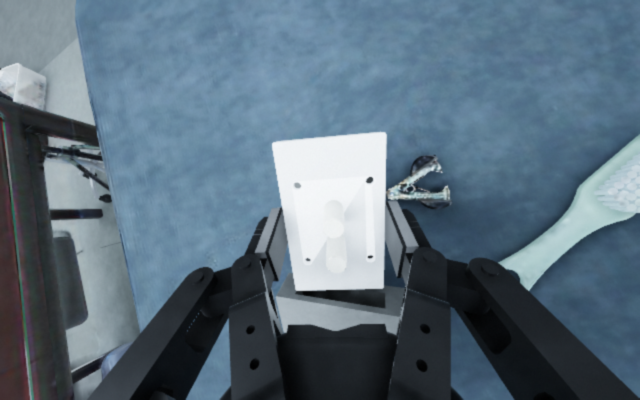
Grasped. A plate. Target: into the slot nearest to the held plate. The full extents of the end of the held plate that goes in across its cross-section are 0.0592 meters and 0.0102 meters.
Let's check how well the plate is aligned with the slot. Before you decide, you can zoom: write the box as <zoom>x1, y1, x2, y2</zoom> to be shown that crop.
<zoom>250, 110, 490, 350</zoom>
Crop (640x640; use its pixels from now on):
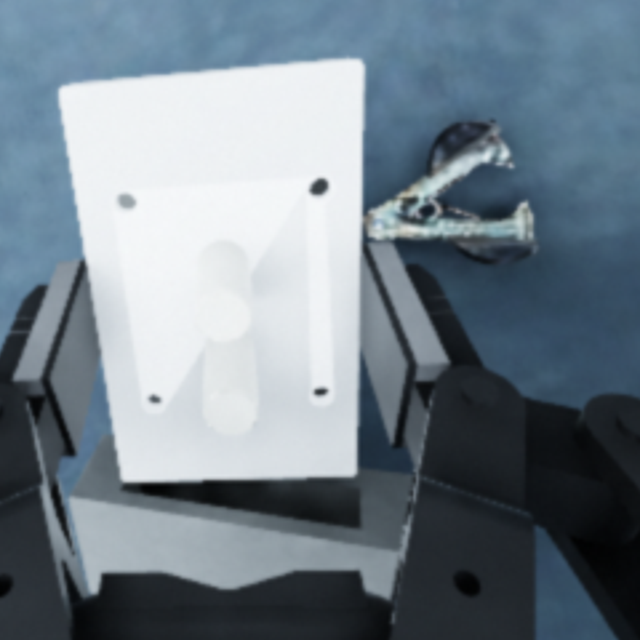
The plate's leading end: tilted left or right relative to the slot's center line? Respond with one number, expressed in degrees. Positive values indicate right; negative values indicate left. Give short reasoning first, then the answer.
Leading end at [236, 465]
50 mm back along its center line: [223, 291]
If it were straight, that would be at [225, 297]
The difference has a component of 1.4 px left
At about 4.41 px/mm, that's 1.4 / 4.41 = 0.3 mm
Its back end leans asin(0.3 / 50) = 0° that way
Answer: 0
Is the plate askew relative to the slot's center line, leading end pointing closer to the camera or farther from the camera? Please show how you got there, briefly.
If it were straight, the plate would be seen about 44° from end-on
It's seen about 48° from end-on
Its back end leans 48 - 44 = 4° farther from the camera, so its leading end points closer to the camera
Answer: closer
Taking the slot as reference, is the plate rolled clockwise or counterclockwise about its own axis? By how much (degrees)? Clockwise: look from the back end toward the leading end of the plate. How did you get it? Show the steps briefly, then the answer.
Across its leading end, its midline runs from [125, 468] to [352, 462]
Matched to the slot, that would run from [130, 452] to [355, 480]
So it's rolled about 12° counterclockwise
Answer: 12° counterclockwise
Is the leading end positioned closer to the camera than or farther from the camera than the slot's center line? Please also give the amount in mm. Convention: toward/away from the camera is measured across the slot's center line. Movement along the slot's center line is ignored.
3.8 mm farther
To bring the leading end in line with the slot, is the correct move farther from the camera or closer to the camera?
closer
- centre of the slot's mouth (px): [238, 489]
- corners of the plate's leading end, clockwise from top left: [128, 455], [348, 448], [357, 477], [121, 483]
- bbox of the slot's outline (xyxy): [119, 456, 363, 529]
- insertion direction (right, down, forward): [0.09, 0.92, 0.39]
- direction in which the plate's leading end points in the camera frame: [0.09, 0.94, 0.33]
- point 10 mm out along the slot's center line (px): [236, 460]
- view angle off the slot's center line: 42°
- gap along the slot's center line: 4.3 mm
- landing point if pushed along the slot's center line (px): [237, 478]
